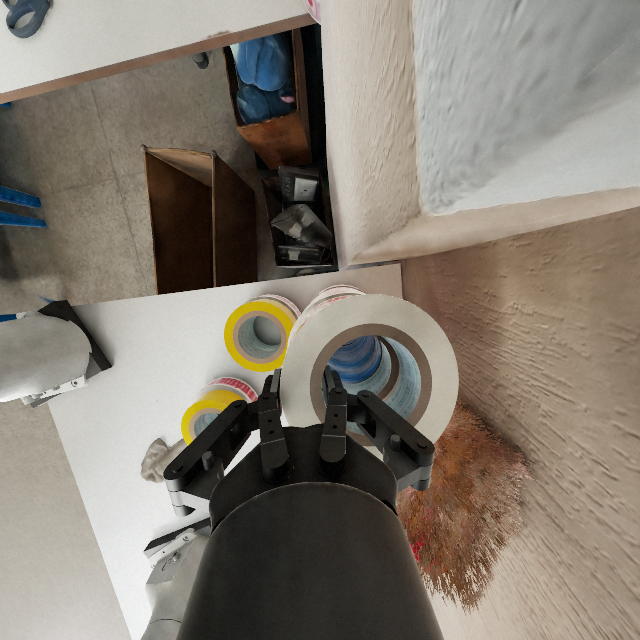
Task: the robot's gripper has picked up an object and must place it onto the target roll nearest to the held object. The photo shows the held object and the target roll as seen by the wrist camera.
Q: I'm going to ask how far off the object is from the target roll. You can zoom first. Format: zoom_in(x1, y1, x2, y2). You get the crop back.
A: zoom_in(250, 210, 520, 480)
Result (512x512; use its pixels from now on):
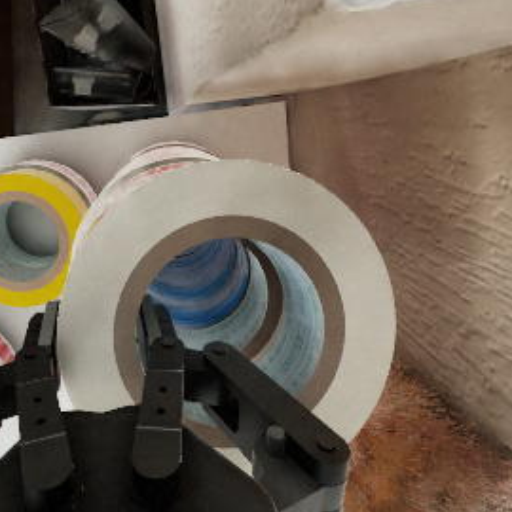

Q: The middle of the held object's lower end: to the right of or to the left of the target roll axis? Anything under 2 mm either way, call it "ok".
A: right

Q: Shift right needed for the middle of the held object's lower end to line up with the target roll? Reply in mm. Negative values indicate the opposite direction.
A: -6

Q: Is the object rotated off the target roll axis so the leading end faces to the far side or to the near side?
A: far side

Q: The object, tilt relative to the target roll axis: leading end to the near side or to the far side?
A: far side

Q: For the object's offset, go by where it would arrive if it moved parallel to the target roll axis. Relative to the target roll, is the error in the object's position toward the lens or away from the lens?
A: Toward the lens

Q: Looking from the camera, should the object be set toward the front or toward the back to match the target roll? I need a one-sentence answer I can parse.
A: It should be set toward the back.

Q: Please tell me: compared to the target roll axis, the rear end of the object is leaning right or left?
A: right

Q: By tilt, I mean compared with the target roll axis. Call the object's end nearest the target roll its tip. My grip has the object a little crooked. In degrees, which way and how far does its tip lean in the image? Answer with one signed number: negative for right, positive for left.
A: 9°
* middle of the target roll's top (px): (194, 298)
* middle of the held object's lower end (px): (207, 306)
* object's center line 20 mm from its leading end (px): (218, 318)
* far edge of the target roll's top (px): (223, 411)
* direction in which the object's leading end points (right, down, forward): [-0.07, -0.05, 1.00]
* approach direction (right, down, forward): [0.05, -0.18, 0.98]

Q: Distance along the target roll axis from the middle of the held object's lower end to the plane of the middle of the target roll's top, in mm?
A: Unclear from this far: about 13 to 39 mm. A closer look would help.
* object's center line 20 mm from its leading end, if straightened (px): (212, 324)
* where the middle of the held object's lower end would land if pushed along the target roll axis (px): (203, 291)
